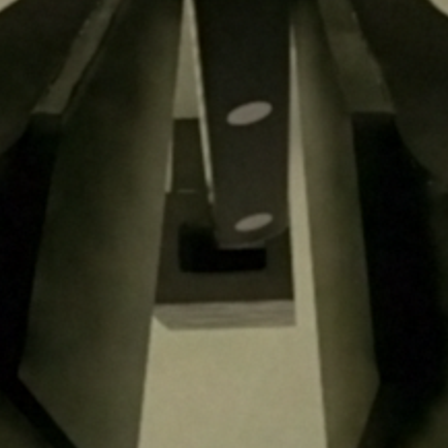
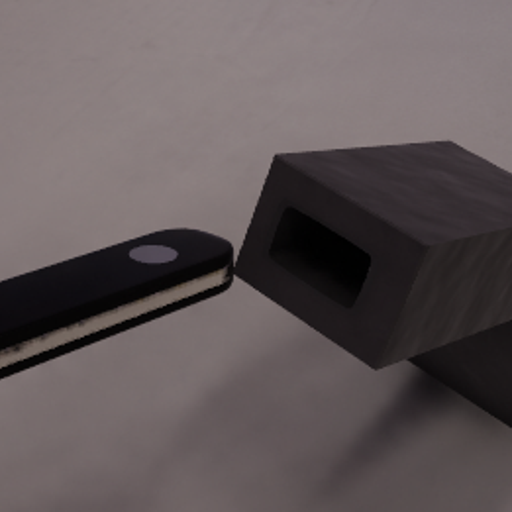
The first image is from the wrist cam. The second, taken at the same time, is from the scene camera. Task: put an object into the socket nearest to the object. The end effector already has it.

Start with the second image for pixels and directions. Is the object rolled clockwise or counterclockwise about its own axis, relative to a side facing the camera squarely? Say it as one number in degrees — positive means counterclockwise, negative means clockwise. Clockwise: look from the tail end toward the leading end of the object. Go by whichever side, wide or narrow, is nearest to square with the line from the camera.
-30
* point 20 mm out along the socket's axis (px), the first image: (215,229)
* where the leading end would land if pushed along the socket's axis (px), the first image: (253,242)
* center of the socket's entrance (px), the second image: (318,256)
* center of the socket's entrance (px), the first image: (221,245)
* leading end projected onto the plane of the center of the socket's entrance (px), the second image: (287,239)
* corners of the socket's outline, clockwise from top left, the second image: (286,202), (374,256), (351,312), (266,256)
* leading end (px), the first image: (250,229)
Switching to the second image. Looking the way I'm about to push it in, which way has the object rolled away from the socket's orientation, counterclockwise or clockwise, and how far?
Counterclockwise, 13°.
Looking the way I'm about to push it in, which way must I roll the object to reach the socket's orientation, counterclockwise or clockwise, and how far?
Clockwise, 13°.
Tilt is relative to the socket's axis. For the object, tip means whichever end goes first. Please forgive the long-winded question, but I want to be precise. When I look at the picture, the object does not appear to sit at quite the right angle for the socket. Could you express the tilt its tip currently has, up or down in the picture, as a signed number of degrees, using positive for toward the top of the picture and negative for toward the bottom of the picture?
+7°
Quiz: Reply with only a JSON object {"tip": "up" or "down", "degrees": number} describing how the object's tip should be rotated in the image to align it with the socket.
{"tip": "down", "degrees": 7}
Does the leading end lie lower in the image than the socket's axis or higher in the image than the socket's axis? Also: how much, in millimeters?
higher, 3 mm
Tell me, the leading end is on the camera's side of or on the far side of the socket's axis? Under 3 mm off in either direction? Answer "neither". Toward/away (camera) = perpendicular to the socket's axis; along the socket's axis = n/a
far side
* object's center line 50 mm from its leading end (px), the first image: (245,118)
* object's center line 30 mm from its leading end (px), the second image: (45,312)
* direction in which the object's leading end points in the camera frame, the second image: [0.67, -0.24, 0.71]
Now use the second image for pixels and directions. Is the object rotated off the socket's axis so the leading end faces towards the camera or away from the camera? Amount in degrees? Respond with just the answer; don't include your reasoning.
towards, 7°
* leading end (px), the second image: (219,251)
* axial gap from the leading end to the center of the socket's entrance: 16 mm
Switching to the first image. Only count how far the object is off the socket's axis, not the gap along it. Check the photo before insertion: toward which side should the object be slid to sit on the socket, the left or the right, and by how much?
The left, 6 mm
